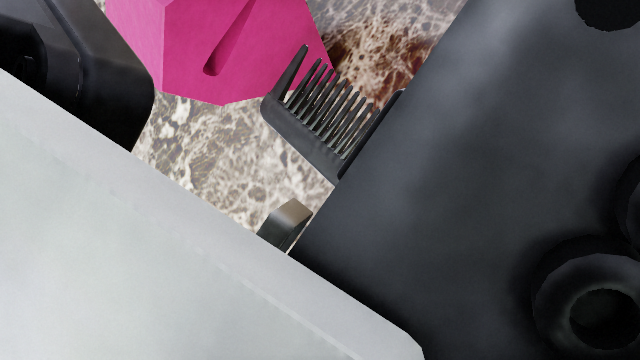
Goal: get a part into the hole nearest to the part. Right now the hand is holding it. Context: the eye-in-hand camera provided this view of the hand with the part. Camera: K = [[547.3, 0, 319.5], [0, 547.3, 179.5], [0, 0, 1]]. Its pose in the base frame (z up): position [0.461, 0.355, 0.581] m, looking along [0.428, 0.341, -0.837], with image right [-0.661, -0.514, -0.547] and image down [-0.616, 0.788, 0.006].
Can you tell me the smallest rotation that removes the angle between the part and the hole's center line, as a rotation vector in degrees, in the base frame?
[0, 1, 1]
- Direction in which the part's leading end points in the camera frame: [-0.66, -0.63, 0.41]
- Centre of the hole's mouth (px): (231, 35)
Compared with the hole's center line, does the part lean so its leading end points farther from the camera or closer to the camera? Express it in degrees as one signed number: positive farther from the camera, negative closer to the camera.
-0.9
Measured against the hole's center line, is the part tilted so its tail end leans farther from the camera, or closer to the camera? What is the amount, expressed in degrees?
0.9 degrees farther
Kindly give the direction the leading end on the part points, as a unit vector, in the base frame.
[1.00, -0.01, 0.01]
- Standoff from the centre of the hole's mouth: 21.0 mm
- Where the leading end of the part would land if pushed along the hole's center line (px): (239, 42)
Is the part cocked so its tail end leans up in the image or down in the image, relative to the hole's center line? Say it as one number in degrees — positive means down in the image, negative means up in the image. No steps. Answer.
+0.4
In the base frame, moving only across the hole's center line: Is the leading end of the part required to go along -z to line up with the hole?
No
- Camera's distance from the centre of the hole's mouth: 17.6 cm
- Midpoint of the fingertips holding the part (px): (494, 273)
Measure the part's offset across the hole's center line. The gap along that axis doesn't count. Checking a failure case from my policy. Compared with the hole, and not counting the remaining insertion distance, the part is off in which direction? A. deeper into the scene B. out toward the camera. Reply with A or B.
A
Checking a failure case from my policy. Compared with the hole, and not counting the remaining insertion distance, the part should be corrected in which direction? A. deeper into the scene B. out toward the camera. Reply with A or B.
B
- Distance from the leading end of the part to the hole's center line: 4.5 mm
